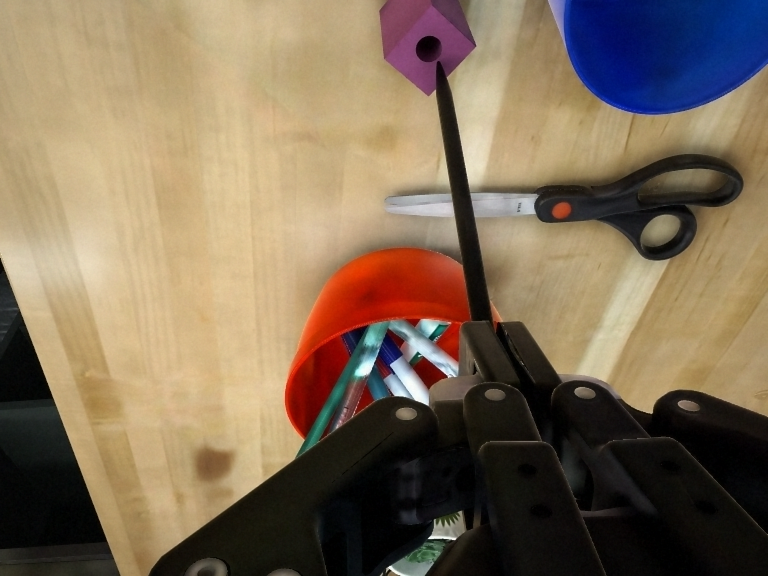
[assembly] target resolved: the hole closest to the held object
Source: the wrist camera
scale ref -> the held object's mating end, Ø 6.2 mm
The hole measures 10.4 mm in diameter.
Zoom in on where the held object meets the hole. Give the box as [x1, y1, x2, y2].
[380, 10, 480, 110]
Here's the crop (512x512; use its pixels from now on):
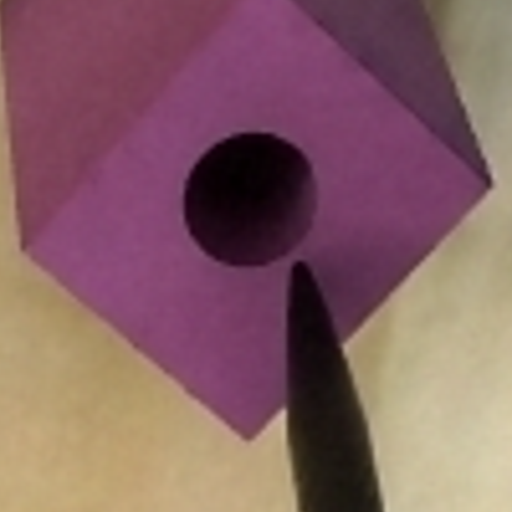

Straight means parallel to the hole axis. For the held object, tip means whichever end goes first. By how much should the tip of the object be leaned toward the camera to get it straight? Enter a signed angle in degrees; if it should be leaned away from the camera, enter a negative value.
-11°

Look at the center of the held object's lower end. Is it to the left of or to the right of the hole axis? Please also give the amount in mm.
Right, 2.4 mm

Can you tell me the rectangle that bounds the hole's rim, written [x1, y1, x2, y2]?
[183, 132, 317, 267]

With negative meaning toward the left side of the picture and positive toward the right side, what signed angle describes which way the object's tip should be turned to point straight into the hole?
-3°

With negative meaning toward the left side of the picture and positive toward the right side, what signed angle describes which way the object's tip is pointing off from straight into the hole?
+3°

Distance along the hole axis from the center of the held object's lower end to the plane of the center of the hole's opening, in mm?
0.5 mm

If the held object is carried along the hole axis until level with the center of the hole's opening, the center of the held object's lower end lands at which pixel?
(299, 267)

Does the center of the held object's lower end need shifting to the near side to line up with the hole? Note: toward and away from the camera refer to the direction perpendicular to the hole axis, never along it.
Yes

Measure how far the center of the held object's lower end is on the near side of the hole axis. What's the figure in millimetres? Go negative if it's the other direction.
-6.2

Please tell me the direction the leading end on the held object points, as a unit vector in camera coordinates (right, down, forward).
[-0.05, -0.80, 0.60]

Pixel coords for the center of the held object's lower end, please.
(300, 270)
